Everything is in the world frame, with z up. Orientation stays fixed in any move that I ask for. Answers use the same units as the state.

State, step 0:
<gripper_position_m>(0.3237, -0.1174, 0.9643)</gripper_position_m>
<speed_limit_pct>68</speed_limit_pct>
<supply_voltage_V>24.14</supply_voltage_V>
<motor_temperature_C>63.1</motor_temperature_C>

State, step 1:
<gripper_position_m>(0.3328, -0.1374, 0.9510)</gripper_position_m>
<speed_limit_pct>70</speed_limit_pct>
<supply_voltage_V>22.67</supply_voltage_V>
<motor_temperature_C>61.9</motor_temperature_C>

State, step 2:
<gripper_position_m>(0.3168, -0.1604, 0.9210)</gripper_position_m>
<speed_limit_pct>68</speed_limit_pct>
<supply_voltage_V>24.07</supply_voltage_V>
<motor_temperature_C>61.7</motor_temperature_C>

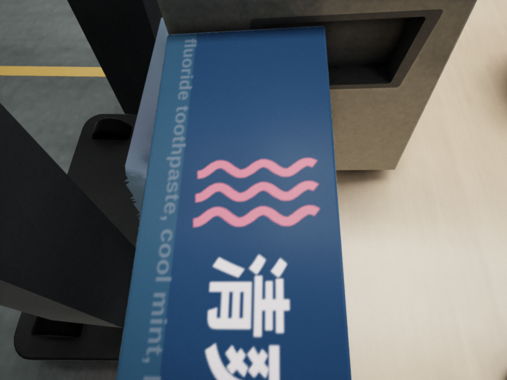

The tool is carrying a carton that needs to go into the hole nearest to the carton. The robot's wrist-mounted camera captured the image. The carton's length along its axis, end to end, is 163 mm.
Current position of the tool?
(0.3168, -0.1604, 0.9210)

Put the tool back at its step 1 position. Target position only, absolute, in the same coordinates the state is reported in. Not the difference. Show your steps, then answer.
Now at (0.3168, -0.1604, 0.9210)
Move by (0.0160, 0.0230, 0.0300)
x: 0.3168 + 0.0160 = 0.3328
y: -0.1604 + 0.0230 = -0.1374
z: 0.9210 + 0.0300 = 0.9510
=> (0.3328, -0.1374, 0.9510)

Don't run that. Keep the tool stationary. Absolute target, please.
(0.3168, -0.1604, 0.9210)
